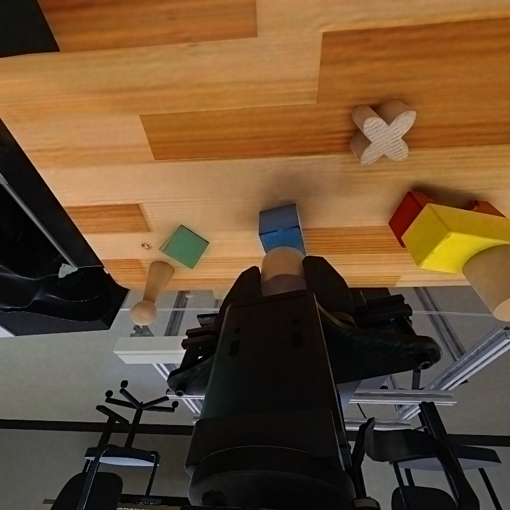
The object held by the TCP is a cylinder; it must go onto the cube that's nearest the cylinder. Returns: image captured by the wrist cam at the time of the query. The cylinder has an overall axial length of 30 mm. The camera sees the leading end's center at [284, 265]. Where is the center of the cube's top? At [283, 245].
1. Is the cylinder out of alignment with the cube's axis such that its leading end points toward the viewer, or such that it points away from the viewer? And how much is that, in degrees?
14 degrees away
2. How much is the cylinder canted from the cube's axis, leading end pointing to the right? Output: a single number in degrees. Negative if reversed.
0
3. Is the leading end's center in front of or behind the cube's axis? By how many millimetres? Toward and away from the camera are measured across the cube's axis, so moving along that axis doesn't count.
3.6 mm in front
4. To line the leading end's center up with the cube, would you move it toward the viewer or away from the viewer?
Away
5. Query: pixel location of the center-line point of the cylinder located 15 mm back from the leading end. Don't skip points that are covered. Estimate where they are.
[285, 279]
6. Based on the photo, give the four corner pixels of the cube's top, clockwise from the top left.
[257, 234], [299, 225], [306, 256], [269, 263]
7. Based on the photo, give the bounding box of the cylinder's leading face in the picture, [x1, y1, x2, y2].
[261, 246, 307, 284]
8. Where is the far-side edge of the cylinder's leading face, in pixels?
[285, 284]
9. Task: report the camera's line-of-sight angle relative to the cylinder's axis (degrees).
32
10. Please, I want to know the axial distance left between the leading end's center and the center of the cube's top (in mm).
23.4
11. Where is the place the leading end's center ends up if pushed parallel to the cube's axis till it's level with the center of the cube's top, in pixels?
[282, 242]
